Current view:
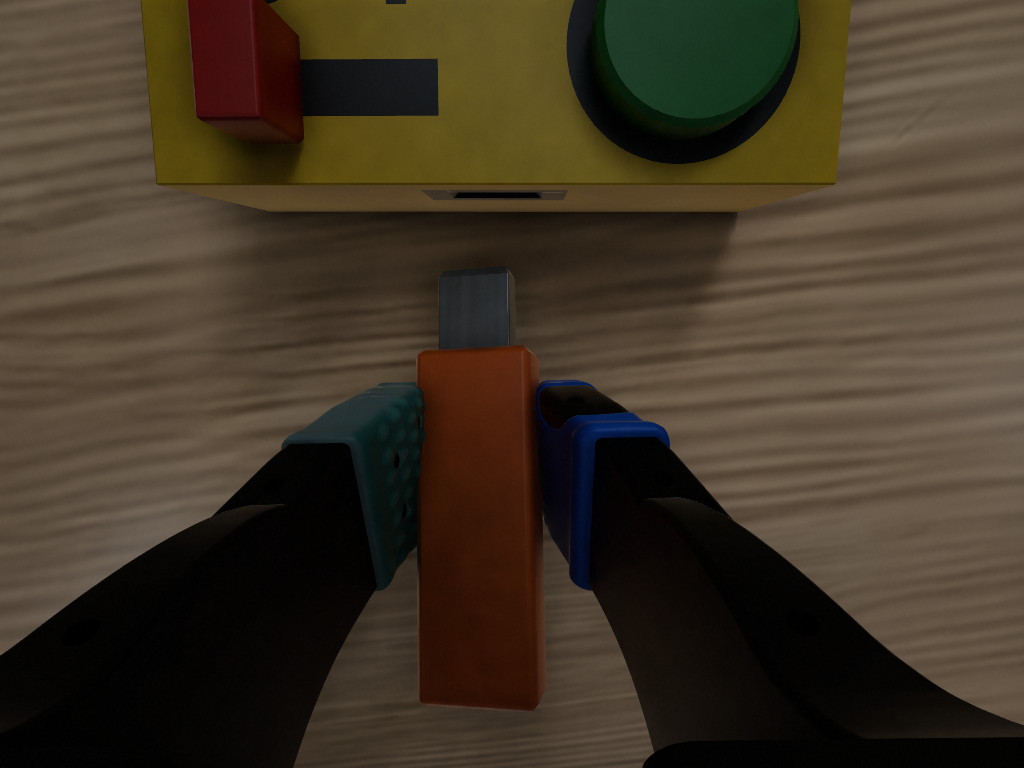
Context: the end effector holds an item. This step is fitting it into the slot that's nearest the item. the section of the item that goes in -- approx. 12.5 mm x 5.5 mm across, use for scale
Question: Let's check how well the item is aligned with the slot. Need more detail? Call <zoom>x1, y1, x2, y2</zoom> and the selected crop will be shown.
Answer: <zoom>260, 160, 650, 550</zoom>
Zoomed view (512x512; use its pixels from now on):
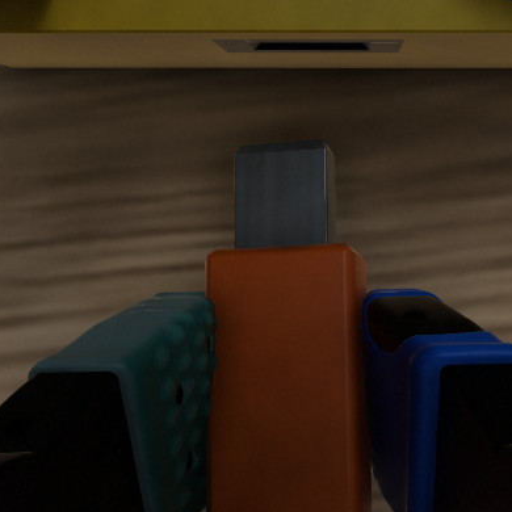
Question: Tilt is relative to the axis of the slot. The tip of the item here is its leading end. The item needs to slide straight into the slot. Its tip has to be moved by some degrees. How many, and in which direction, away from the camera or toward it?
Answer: 15 degrees, toward the camera.
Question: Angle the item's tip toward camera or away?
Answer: toward
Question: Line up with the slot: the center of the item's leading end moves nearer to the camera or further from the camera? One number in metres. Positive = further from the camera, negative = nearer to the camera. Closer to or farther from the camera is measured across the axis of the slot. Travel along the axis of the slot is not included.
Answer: 0.001
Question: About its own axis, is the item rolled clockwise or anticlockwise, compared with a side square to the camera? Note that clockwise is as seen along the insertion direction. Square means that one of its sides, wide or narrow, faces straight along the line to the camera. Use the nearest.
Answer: Anticlockwise
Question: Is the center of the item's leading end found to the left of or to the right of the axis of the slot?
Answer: Left
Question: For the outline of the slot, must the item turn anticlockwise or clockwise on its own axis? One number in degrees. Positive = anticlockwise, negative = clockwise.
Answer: -11
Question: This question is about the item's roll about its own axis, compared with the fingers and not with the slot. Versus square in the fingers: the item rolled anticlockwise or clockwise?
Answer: Anticlockwise
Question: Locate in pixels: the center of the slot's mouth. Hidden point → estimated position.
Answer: (310, 46)
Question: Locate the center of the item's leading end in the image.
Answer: (284, 145)
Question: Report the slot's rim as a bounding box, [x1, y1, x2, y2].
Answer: [251, 42, 366, 49]
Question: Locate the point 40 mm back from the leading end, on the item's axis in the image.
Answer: (289, 450)
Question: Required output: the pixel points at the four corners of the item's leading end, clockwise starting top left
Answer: (233, 144), (325, 136), (334, 147), (246, 154)
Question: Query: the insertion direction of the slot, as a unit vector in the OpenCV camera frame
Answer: [0.00, -0.99, -0.17]
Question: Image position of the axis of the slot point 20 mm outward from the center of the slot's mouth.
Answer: (310, 198)
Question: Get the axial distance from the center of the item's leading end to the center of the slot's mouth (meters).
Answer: 0.013 m
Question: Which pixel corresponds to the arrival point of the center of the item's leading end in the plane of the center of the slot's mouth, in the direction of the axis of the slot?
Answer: (283, 44)
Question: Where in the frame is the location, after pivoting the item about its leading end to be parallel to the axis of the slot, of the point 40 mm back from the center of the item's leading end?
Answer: (286, 434)
